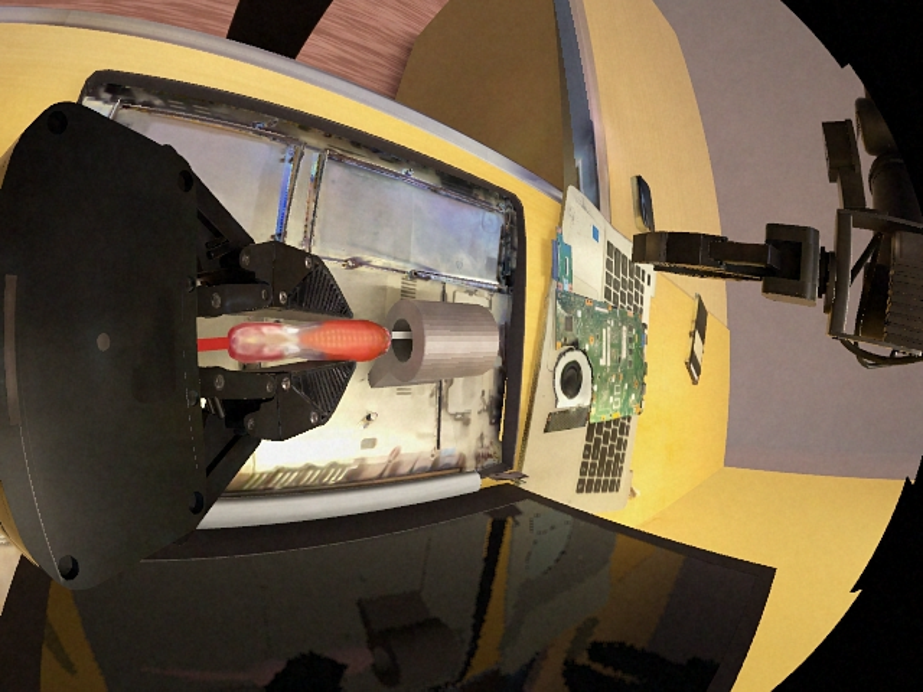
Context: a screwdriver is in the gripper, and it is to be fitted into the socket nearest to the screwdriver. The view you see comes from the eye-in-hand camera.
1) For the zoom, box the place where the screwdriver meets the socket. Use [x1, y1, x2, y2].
[250, 270, 440, 460]
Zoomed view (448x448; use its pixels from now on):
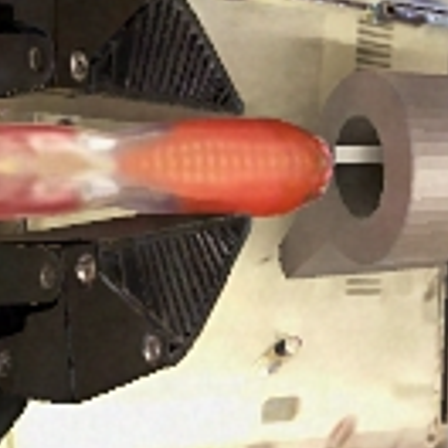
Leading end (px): (321, 165)
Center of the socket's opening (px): (358, 167)
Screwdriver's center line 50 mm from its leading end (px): (125, 169)
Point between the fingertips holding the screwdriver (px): (191, 165)
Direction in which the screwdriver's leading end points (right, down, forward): [0.77, -0.03, 0.64]
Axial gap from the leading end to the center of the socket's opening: 5.5 mm
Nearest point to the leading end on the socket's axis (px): (338, 167)
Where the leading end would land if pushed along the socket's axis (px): (341, 165)

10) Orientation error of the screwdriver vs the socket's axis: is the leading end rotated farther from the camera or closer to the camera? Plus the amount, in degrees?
0°

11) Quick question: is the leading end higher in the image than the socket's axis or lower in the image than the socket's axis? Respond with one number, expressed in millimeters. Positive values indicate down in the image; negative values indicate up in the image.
-0.6

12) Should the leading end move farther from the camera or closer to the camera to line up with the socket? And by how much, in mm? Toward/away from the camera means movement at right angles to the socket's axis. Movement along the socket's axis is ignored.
Closer, 8.0 mm

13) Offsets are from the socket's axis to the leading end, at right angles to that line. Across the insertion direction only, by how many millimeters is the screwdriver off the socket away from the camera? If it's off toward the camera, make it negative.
+8.0 mm

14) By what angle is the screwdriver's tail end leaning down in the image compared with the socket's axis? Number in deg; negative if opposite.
1
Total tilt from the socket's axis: 1°
